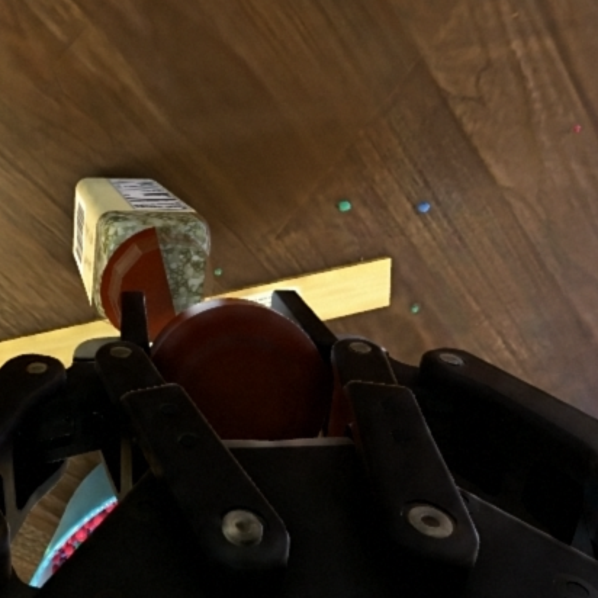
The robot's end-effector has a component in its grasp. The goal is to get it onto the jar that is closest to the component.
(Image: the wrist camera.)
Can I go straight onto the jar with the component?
Not yet. Tilt the component's tail end 10 degrees right and 15 degrees down in the image, pivoting on its leading end. Move the component 2 mm left and 7 mm up in the image. Then guide it straight on.
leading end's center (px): [227, 383]
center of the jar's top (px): [171, 296]
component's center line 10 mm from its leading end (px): [235, 395]
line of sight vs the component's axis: 21 degrees
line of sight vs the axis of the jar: 28 degrees
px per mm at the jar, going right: 2.9
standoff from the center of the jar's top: 43 mm
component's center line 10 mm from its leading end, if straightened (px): [242, 405]
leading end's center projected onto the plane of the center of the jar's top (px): [177, 313]
